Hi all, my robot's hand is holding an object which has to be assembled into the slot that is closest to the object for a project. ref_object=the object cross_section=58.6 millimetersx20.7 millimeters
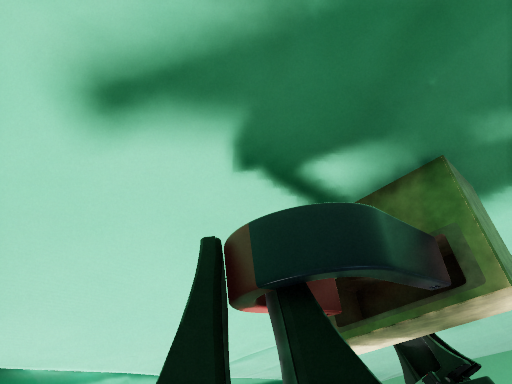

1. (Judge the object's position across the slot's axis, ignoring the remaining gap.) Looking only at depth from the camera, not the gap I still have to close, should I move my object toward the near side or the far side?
Toward the near side.
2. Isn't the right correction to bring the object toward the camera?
Yes
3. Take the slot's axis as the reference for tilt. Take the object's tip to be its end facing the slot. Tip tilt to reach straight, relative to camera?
3° toward the camera.
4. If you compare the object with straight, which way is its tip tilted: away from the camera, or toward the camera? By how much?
Away from the camera, 3 degrees
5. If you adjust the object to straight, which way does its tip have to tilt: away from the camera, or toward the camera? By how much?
Toward the camera, 3 degrees
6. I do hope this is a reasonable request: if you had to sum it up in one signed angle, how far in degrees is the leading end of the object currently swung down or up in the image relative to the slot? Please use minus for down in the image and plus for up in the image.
+4°
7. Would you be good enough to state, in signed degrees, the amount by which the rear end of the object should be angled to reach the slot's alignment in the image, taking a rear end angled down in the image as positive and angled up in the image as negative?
-4°
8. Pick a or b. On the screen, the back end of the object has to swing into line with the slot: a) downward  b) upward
b
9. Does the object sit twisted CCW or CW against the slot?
It sits twisted 5° CW.
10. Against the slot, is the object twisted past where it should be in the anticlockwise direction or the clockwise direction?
clockwise
